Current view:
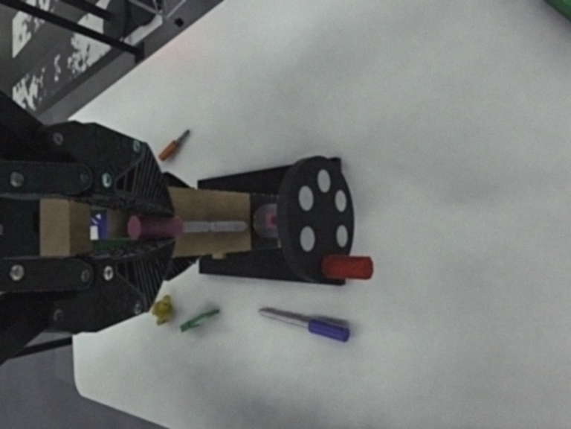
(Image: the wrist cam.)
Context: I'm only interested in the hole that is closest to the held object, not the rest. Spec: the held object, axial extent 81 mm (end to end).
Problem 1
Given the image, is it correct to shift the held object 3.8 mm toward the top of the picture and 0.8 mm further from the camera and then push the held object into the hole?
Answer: Yes. It's already straight, so go ahead.
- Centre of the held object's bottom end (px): [245, 226]
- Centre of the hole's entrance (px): [274, 220]
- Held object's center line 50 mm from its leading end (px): [184, 226]
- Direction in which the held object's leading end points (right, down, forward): [0.61, 0.01, 0.79]
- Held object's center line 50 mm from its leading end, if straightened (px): [184, 227]
